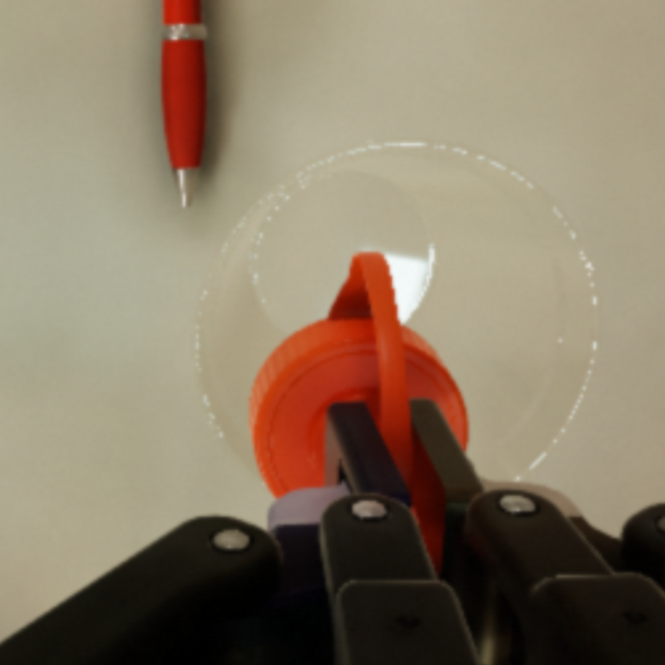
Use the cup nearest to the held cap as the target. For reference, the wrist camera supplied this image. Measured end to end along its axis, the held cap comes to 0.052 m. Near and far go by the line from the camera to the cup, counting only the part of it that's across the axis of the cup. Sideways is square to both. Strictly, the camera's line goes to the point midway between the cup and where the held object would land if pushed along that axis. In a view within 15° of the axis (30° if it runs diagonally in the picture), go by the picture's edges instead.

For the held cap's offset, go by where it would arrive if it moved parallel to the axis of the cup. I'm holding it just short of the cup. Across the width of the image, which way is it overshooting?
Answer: To the left.

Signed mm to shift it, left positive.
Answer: -14.6 mm

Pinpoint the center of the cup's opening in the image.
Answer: (396, 345)

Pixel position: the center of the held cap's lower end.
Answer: (351, 407)

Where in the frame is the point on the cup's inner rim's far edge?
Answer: (478, 501)

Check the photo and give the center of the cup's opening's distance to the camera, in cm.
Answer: 22.5 cm

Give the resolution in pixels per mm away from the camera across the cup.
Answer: 4.2

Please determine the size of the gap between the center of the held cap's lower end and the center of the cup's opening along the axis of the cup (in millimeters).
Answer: 25.0 mm

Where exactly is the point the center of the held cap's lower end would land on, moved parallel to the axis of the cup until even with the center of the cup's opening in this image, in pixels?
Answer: (333, 366)

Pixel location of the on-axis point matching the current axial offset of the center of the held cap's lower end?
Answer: (422, 384)
